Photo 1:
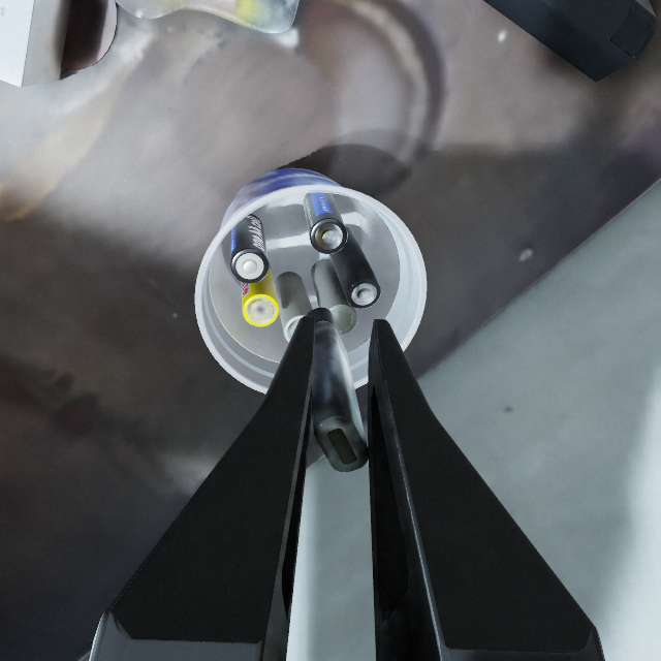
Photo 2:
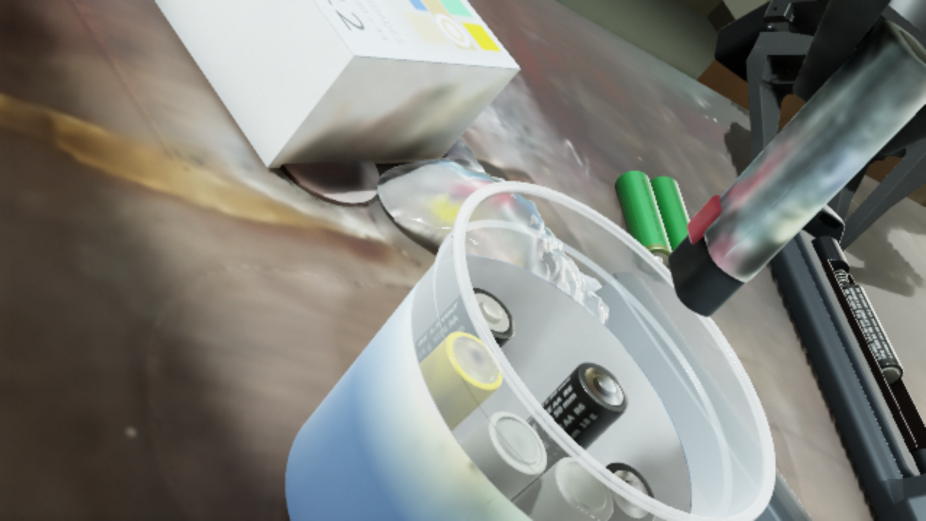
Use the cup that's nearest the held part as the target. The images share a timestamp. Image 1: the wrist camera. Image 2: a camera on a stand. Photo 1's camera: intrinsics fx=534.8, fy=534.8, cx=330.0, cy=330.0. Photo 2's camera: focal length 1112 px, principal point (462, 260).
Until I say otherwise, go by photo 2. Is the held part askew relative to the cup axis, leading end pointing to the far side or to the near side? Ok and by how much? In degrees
2° to the far side
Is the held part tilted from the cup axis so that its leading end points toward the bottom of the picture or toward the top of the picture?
down
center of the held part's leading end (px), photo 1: (324, 328)
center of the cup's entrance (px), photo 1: (315, 303)
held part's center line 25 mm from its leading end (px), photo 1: (330, 370)
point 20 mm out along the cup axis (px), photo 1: (324, 329)
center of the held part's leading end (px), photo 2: (688, 286)
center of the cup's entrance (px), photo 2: (623, 339)
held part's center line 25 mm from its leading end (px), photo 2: (779, 191)
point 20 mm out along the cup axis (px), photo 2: (697, 275)
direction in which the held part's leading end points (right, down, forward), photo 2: [-0.53, 0.68, 0.51]
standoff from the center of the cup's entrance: 17.7 mm
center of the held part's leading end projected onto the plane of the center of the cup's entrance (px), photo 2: (624, 342)
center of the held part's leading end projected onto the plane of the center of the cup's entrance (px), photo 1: (316, 305)
